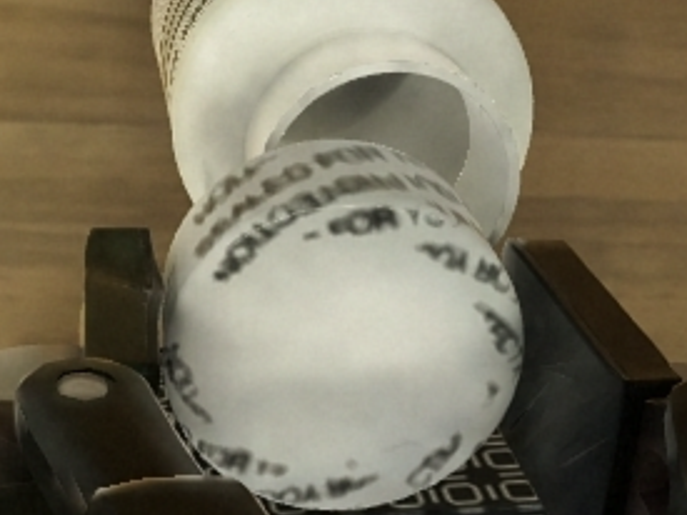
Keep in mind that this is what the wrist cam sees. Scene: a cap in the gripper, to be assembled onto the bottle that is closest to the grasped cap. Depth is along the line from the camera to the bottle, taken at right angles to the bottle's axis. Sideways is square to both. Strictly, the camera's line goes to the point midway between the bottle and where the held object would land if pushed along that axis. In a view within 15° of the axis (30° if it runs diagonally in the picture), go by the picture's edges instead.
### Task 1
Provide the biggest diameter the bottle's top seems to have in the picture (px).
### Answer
272 px
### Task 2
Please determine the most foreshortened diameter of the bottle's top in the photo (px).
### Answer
242 px
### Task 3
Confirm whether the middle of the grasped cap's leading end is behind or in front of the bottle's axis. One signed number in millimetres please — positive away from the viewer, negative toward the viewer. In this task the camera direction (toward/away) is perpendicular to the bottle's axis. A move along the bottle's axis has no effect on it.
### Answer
6.8
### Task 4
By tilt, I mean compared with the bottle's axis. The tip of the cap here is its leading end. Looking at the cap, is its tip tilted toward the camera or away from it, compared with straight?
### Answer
toward
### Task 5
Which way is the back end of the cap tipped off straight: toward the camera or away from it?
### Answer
The back end is tipped away from the camera.
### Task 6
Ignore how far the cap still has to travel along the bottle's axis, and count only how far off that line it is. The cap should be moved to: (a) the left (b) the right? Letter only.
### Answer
b
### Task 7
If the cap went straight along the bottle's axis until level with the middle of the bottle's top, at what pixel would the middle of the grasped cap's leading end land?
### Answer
(319, 274)
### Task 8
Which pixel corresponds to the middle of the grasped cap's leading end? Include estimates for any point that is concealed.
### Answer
(323, 285)
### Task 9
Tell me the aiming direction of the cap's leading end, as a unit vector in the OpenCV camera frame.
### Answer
[0.00, -0.43, 0.90]
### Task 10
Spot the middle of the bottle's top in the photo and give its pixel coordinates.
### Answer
(387, 188)
